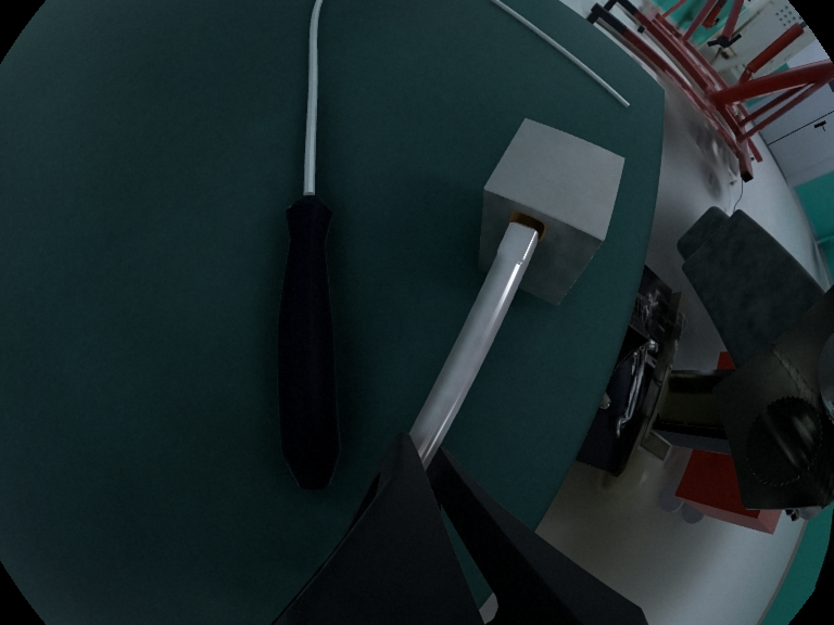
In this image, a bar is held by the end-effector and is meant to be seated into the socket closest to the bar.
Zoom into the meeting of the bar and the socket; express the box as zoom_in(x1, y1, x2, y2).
zoom_in(430, 170, 590, 330)
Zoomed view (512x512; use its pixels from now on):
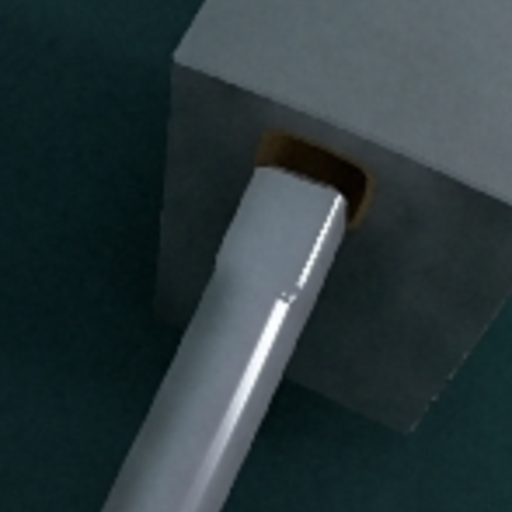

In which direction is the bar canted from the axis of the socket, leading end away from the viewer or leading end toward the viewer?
Toward

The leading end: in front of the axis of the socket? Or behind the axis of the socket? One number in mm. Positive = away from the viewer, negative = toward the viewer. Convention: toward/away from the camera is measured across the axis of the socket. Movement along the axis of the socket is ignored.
0.4

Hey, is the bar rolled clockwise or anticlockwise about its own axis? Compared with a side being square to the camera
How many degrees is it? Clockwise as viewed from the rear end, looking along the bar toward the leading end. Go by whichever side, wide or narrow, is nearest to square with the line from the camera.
11° anticlockwise
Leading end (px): (305, 191)
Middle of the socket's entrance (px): (312, 180)
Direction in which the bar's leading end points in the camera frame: [0.44, -0.89, 0.05]
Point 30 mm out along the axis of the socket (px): (189, 432)
